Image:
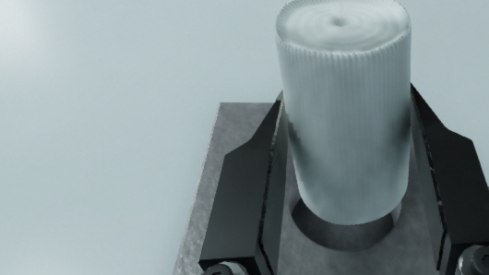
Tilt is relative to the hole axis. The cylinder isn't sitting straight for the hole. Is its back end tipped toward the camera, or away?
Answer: Away
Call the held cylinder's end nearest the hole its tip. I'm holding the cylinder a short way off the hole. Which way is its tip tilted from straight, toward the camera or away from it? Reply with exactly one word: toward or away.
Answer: toward
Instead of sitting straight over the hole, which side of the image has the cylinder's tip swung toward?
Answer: Right
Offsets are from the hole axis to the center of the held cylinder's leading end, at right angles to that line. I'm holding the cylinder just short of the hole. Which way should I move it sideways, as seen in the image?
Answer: Left.
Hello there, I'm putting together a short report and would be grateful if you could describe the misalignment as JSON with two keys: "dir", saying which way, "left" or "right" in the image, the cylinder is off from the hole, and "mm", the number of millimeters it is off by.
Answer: {"dir": "right", "mm": 2.2}
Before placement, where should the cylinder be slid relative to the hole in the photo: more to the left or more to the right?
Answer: It should be slid more to the left.
